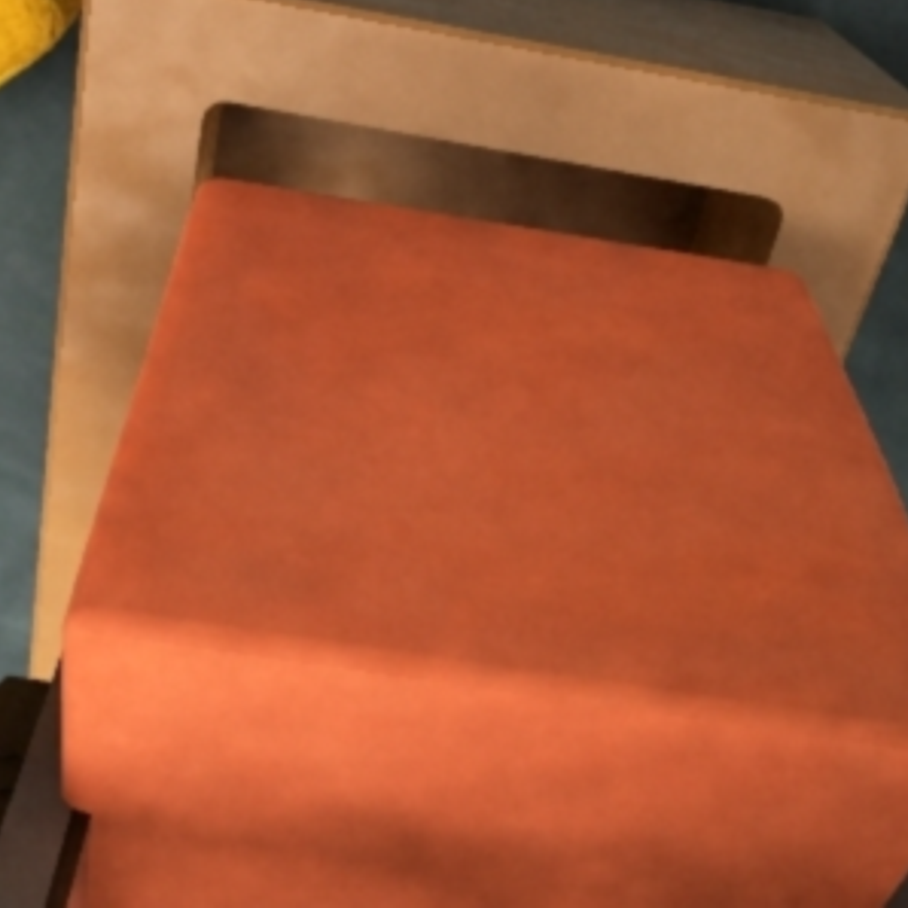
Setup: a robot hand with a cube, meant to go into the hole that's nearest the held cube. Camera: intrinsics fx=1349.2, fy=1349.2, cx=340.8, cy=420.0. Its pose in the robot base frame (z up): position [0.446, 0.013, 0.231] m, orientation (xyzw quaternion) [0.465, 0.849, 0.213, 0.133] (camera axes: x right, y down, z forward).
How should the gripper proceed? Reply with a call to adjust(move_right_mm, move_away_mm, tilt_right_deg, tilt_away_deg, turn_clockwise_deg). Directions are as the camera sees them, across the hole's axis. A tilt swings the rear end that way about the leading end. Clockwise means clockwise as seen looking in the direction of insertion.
adjust(-0.4, 0.1, 3, -9, 1)
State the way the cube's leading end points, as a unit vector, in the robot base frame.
[-0.15, -0.06, -0.99]
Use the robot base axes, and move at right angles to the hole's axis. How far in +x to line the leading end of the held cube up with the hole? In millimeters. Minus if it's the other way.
+0.3
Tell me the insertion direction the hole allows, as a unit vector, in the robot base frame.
[0.00, 0.00, -1.00]
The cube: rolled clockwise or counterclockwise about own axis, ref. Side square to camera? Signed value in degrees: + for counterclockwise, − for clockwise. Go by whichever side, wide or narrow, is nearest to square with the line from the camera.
-12
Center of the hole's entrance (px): x=439, y=406
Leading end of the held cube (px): x=446, y=450
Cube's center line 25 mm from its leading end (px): x=447, y=589
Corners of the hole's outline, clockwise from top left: x=204, y=96, x=789, y=201, x=627, y=656, x=143, y=579
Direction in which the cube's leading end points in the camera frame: [0.06, -0.62, 0.78]
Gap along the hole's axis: 12.2 mm
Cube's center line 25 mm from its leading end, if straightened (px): x=455, y=562
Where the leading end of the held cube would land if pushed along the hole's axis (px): x=442, y=405
